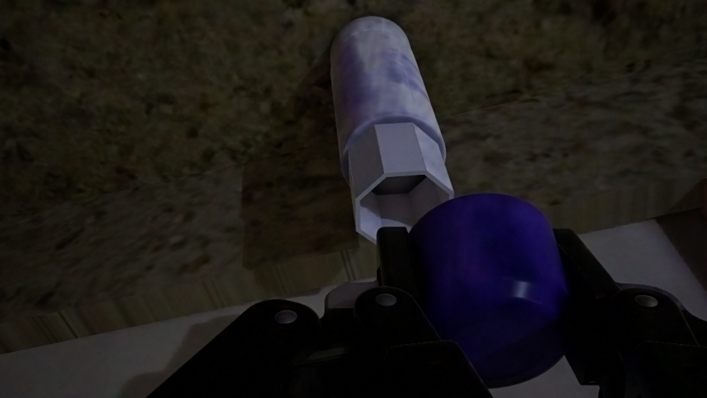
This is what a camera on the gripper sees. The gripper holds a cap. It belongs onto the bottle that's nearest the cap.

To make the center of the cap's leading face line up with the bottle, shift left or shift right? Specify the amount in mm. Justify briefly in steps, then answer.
Leading end at (476, 244), bottle at (405, 211)
Gap along the axis ≈ 33.9 mm
Pushed straight on, it lands at (450, 167)
Its miss has a component of 55.4 px right
Scale that way ≈ 3.45 px/mm
Offset = 55.4 / 3.45 = 16.1 mm
Answer: 16.1 mm left

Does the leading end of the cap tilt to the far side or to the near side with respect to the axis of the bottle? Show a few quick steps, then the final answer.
Leading end at (476, 244)
30 mm back along its center line: (497, 346)
If it were straight, that would be at (509, 337)
The difference has a component of 6.6 px to the far side
At about 3.06 px/mm, that's 6.6 / 3.06 = 2.2 mm
Its back end leans asin(2.2 / 30) = 4° that way, so its leading end points to the near side
Answer: Near side

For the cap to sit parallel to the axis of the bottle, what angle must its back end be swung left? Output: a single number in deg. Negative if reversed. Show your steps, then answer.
Leading end at (476, 244)
30 mm back along its center line: (497, 346)
If it were straight, that would be at (509, 337)
The difference has a component of 13.3 px left
At about 4.78 px/mm, that's 13.3 / 4.78 = 2.8 mm
Its back end leans asin(2.8 / 30) = 5° that way, so its leading end points right
Answer: -5

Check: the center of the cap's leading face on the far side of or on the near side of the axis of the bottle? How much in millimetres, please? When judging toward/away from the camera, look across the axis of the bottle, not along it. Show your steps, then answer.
Leading end at (476, 244), bottle at (405, 211)
Gap along the axis ≈ 33.9 mm
Pushed straight on, it lands at (450, 167)
Its miss has a component of 30.5 px to the near side
Scale that way ≈ 2.72 px/mm
Offset = 30.5 / 2.72 = 11.2 mm
Answer: 11.2 mm to the near side

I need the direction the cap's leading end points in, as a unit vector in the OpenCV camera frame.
[-0.01, -0.67, 0.74]

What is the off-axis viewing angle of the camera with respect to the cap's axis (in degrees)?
47
